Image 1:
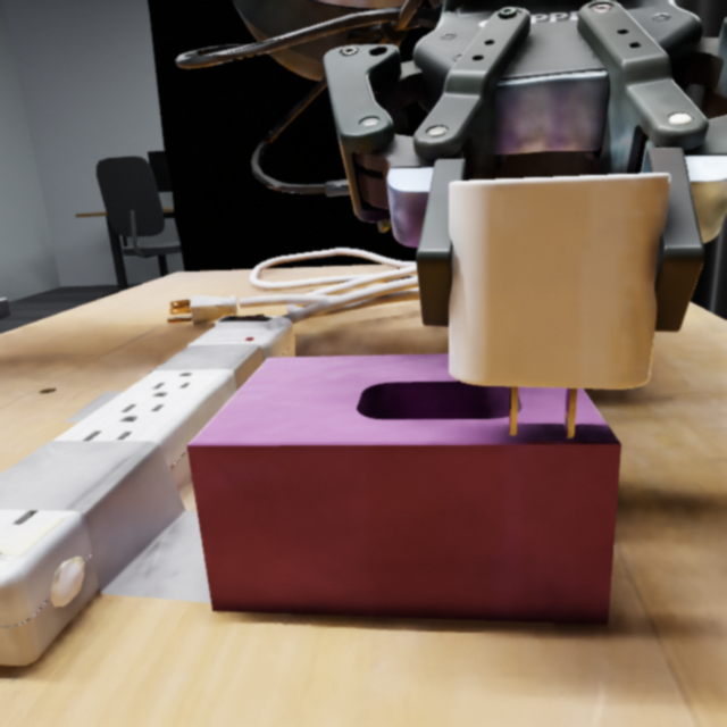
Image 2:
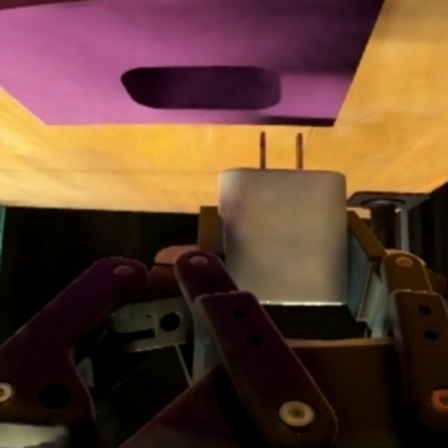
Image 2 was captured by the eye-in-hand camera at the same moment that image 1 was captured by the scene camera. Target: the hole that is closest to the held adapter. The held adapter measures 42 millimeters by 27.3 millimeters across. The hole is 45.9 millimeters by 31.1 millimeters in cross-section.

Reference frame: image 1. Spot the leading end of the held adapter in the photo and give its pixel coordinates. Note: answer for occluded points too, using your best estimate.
[540, 433]
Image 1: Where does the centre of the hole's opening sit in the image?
[438, 398]
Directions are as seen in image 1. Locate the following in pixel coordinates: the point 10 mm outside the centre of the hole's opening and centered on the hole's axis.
[437, 365]
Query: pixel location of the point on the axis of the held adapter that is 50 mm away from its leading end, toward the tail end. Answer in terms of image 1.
[551, 215]
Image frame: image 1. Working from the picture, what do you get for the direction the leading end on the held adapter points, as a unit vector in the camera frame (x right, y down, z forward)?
[0.04, 0.96, 0.29]
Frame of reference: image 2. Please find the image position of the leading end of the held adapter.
[280, 133]
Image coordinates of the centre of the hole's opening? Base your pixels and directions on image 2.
[202, 90]
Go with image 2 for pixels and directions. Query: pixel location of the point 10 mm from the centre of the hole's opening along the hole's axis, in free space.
[201, 122]
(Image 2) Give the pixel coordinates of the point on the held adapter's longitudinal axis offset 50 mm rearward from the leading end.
[280, 280]
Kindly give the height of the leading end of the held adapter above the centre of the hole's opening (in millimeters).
2 mm
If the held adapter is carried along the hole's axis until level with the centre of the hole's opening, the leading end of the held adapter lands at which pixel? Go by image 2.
[280, 126]
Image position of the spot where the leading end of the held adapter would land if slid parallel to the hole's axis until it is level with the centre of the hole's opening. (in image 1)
[540, 443]
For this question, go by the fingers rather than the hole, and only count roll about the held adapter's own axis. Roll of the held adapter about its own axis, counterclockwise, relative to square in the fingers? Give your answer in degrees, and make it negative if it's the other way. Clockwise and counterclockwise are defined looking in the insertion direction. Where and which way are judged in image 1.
3
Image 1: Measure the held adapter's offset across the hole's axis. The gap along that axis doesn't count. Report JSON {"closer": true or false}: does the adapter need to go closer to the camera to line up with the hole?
{"closer": false}
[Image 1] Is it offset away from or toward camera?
Toward
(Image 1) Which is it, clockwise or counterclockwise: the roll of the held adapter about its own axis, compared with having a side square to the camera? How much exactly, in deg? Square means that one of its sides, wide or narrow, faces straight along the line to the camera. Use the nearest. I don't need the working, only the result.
Counterclockwise, 5 deg
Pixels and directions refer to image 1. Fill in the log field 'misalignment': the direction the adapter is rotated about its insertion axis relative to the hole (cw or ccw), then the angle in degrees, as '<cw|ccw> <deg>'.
cw 5
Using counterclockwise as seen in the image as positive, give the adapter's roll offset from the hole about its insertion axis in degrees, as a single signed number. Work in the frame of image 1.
-5
